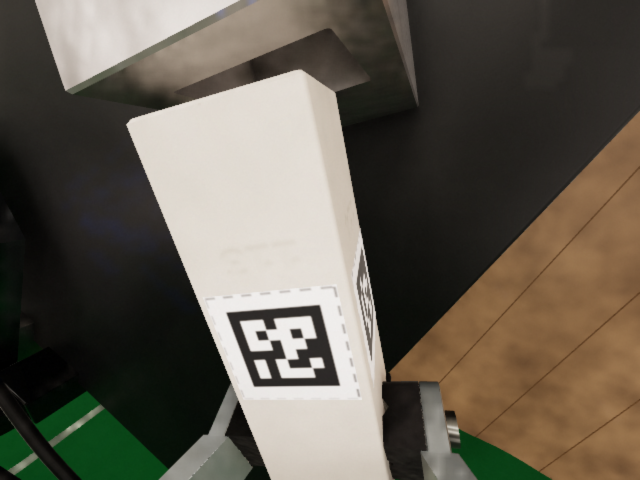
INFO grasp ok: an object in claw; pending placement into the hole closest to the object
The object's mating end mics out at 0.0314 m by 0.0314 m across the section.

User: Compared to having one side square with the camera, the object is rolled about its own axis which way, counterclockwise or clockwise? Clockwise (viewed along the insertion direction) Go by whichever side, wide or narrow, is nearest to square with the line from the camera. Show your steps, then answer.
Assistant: Across its leading end, its midline runs from (181, 121) to (323, 81)
Square to the camera, that would run from (167, 119) to (323, 86)
So it's rolled about 22° counterclockwise
Answer: Counterclockwise
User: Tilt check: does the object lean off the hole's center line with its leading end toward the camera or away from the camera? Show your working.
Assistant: Leading end at (247, 102)
50 mm back along its center line: (305, 313)
If it were straight, that would be at (298, 329)
The difference has a component of 12.5 px away from the camera
At about 1.85 px/mm, that's 12.5 / 1.85 = 6.8 mm
Its rear end leans asin(6.8 / 50) = 8° that way, so its leading end points toward the camera
Answer: Toward
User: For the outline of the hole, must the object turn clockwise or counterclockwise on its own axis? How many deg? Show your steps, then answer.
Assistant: Across its leading end, its midline runs from (181, 121) to (323, 81)
Matched to the hole, that would run from (188, 120) to (320, 79)
So it's rolled about 9° clockwise
Answer: 9° counterclockwise
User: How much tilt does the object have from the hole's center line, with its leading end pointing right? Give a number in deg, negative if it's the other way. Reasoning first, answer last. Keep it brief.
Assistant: Leading end at (247, 102)
50 mm back along its center line: (305, 313)
If it were straight, that would be at (298, 329)
The difference has a component of 8.3 px right
At about 4.14 px/mm, that's 8.3 / 4.14 = 2.0 mm
Its rear end leans asin(2.0 / 50) = 2° that way, so its leading end points left
Answer: -2
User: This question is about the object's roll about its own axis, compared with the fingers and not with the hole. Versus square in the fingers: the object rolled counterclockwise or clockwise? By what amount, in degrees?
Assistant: 1° clockwise
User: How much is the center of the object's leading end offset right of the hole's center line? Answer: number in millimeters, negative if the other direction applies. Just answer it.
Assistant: -8.3
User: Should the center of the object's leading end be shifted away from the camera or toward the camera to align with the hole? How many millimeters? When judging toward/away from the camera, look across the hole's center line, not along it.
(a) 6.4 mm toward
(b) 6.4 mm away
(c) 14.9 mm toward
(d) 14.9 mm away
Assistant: b
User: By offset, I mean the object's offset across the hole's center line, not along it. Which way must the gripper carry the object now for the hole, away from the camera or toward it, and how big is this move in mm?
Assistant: Away from the camera, 6.4 mm.
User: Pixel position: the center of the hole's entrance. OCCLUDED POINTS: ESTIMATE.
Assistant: (284, 85)
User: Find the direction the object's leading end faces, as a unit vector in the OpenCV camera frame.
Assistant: [-0.21, -0.92, -0.33]
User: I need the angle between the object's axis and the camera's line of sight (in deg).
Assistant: 82
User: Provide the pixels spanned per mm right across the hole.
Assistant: 4.5
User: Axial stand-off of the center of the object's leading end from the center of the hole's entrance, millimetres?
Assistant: 3.9 mm
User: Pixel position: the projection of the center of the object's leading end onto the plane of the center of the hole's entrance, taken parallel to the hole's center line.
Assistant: (242, 81)
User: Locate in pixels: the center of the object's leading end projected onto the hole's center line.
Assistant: (288, 104)
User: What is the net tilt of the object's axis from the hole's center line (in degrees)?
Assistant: 8
